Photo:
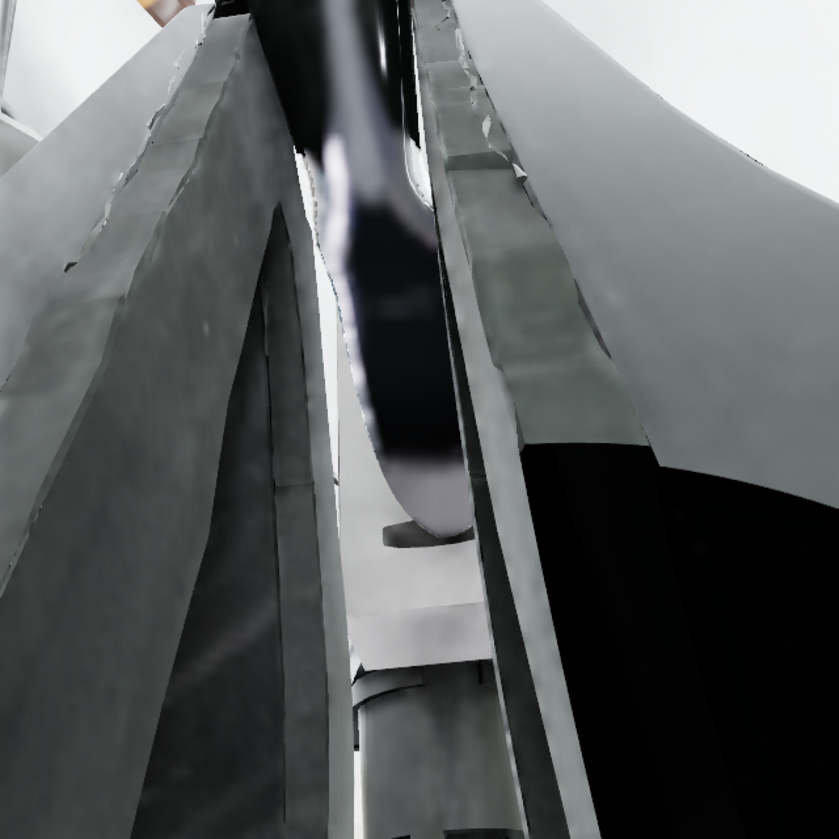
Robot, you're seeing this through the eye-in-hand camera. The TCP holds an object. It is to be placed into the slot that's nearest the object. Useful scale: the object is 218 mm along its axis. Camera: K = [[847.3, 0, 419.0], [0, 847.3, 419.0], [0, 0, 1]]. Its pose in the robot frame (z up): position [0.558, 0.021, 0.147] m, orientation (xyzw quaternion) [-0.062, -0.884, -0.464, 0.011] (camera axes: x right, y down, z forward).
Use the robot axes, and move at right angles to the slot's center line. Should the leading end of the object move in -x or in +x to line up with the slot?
+x
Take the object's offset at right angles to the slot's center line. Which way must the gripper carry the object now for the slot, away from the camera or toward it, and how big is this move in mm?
Away from the camera, 2 mm.
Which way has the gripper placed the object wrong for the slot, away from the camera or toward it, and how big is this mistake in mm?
Toward the camera, 2 mm.
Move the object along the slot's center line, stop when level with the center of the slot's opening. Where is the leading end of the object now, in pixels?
[447, 536]
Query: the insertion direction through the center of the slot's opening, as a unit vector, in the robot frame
[0.00, 1.00, 0.00]
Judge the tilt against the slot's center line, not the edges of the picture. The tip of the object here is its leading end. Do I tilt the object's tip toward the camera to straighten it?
Yes.
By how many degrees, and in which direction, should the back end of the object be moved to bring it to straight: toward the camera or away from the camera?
11°, away from the camera
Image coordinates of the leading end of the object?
[447, 536]
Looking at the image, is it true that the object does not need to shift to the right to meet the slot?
Yes
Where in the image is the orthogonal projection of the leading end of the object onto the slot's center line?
[434, 531]
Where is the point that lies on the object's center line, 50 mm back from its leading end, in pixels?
[434, 445]
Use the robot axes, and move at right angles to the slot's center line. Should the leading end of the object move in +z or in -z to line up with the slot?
-z
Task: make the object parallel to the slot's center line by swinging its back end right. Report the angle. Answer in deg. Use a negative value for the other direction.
0
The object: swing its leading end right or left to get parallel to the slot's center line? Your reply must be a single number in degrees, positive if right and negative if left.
0
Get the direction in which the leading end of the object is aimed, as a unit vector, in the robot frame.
[0.01, 0.98, -0.20]
